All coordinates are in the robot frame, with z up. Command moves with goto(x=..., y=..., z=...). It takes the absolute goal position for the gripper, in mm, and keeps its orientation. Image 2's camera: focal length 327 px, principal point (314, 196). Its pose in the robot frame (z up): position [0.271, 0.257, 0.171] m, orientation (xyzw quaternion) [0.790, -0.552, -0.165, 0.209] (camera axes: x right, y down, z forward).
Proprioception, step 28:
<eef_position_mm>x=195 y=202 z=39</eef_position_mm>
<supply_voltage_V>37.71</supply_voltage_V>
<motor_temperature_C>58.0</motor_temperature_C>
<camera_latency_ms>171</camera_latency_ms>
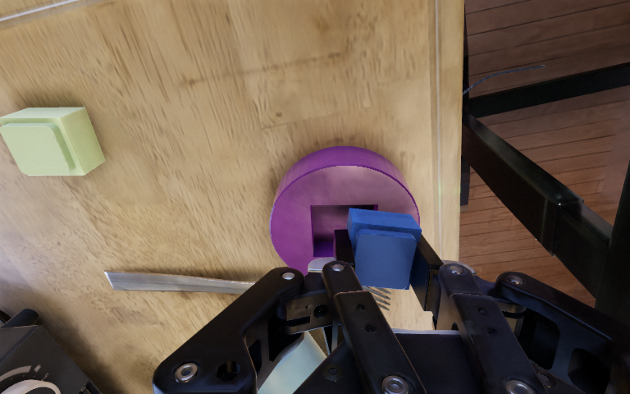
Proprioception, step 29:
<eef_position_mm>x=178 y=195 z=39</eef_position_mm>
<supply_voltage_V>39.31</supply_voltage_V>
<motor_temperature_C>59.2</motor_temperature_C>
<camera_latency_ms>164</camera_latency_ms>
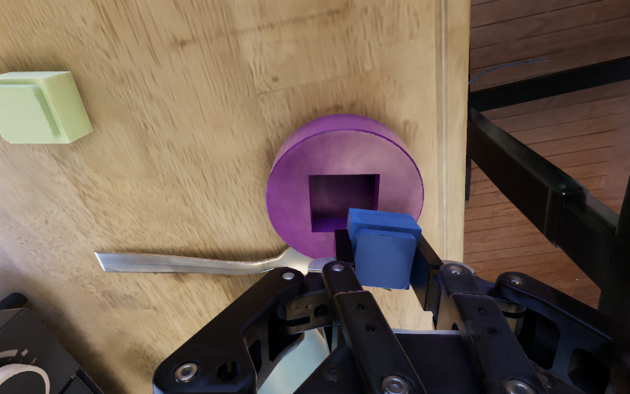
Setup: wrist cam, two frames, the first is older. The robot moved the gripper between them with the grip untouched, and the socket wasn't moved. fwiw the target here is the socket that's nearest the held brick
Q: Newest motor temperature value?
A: 59.2 C
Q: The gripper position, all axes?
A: x=178 y=195 z=39
